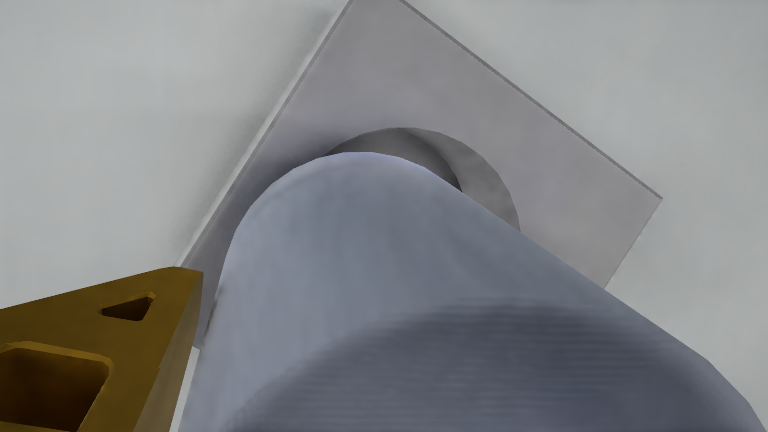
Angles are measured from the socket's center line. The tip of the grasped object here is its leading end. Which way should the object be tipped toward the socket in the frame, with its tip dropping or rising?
rising
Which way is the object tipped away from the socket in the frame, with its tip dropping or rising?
dropping
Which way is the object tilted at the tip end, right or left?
Right
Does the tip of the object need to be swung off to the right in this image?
No.
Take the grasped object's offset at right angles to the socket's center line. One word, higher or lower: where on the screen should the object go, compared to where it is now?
higher
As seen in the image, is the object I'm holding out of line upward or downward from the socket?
downward
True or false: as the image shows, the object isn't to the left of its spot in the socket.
False
